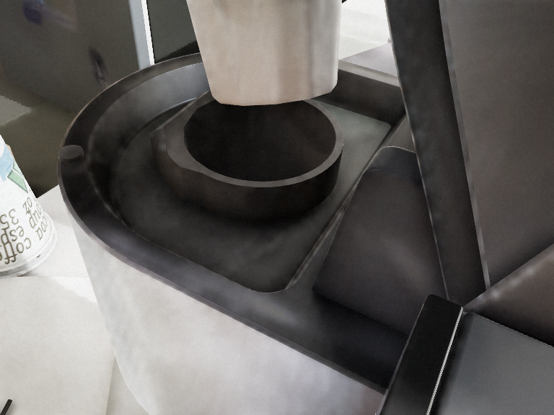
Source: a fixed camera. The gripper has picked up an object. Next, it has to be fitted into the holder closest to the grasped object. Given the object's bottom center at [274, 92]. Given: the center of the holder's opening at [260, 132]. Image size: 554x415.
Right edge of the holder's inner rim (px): [335, 136]
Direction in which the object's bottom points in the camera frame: [0.09, 0.91, 0.39]
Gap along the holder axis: 0.0092 m
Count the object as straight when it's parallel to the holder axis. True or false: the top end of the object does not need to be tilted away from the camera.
True
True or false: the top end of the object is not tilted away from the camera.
False
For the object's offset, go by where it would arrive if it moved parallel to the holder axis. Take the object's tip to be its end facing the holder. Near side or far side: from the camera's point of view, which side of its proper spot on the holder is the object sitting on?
Far side
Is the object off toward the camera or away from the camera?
away from the camera
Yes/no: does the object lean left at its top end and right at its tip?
yes
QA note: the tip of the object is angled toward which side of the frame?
Right
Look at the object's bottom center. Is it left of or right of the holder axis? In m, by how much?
Right, 0.0039 m
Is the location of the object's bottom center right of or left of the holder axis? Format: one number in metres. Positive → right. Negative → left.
0.0039
